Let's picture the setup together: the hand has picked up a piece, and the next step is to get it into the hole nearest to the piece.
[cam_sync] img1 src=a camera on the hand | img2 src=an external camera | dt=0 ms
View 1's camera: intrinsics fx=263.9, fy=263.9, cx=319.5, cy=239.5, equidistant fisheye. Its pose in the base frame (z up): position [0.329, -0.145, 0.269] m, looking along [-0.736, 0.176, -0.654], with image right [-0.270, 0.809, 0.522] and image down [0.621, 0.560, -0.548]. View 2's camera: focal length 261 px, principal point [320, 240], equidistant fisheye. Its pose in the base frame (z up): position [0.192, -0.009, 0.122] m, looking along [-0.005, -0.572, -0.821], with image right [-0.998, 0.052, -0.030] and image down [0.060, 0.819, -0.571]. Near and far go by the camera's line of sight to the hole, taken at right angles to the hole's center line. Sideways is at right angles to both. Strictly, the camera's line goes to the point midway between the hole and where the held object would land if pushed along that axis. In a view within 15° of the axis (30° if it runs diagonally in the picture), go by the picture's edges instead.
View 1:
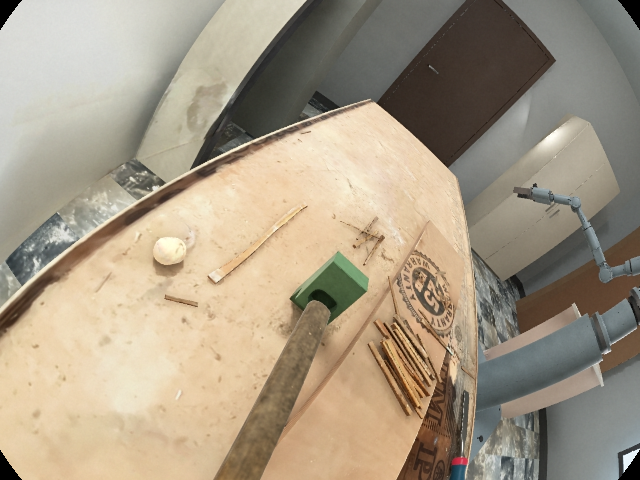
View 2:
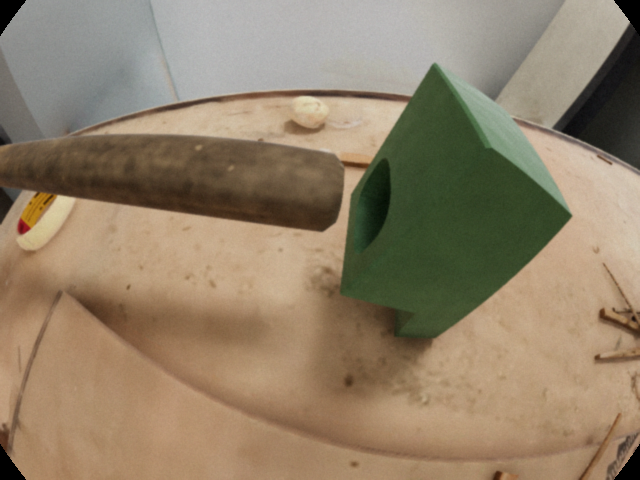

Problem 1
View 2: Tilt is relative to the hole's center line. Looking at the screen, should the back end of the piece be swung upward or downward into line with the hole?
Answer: upward

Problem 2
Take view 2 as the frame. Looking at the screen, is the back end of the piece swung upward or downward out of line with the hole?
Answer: downward

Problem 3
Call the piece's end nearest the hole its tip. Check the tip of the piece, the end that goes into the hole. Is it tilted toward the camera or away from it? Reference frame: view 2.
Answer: Toward the camera

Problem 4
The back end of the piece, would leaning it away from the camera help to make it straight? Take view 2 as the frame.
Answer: No
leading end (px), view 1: [319, 307]
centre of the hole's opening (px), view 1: [322, 302]
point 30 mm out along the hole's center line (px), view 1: [315, 318]
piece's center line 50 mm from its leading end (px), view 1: [302, 344]
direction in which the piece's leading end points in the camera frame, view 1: [0.28, -0.44, 0.86]
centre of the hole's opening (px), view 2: [370, 204]
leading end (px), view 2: [339, 193]
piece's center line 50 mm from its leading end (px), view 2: [182, 172]
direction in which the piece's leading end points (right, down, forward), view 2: [0.99, 0.15, 0.07]
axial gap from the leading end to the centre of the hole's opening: 10 mm
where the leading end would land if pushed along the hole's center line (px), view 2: [370, 204]
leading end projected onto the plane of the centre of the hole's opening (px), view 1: [321, 302]

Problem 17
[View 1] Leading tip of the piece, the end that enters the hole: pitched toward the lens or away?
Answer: Toward the lens

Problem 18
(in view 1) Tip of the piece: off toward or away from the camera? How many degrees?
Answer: Toward, 11°
